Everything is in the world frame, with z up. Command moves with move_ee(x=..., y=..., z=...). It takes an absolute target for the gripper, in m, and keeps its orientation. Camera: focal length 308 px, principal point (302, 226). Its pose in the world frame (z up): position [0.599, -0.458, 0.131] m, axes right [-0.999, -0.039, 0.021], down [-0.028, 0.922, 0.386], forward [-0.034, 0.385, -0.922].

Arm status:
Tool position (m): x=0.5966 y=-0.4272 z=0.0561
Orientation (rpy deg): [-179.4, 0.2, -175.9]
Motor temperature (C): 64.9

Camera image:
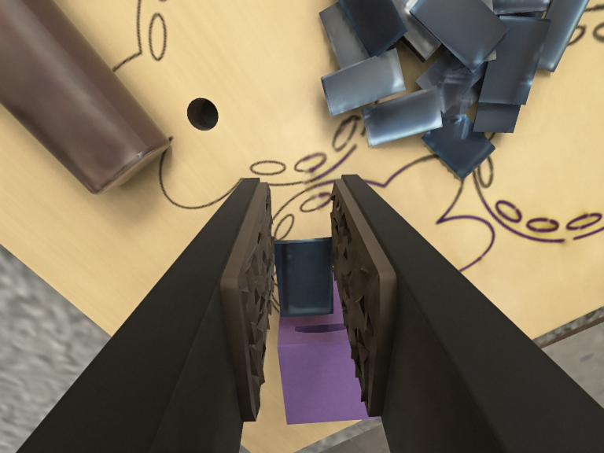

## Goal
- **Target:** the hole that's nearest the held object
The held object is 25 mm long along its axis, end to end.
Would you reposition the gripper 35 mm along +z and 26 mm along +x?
move_ee(x=0.6226, y=-0.4272, z=0.0911)

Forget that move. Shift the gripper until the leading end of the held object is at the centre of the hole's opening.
move_ee(x=0.5910, y=-0.4192, z=0.0525)
